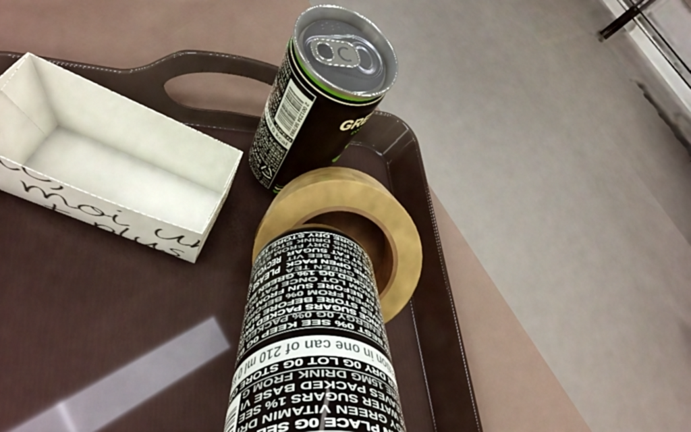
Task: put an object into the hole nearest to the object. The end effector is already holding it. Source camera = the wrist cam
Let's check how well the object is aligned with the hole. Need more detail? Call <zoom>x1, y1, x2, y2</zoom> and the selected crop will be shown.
<zoom>90, 92, 430, 432</zoom>
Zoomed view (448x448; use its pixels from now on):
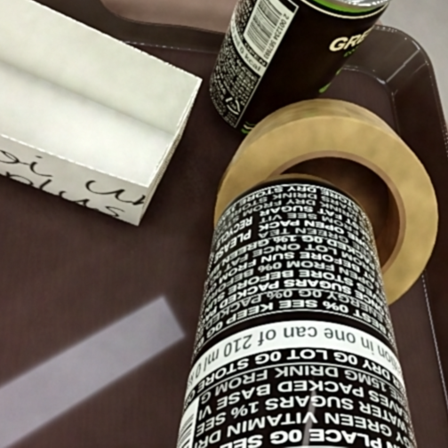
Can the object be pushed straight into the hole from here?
No. Tilt the object's tail end 19° towards the camera, pivoting on its leading end. Move the object 12 mm right and 7 mm away from the camera. Then push it straight in.
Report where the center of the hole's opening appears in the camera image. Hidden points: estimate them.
(328, 227)
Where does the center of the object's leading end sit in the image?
(293, 222)
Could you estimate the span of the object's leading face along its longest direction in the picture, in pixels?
125 px
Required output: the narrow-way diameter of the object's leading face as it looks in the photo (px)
94 px
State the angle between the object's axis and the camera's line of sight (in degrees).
41°
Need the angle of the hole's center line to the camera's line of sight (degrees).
23°
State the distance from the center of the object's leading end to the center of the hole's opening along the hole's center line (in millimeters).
10 mm
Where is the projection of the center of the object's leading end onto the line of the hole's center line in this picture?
(329, 238)
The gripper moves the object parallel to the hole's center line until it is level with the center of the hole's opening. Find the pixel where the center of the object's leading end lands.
(294, 212)
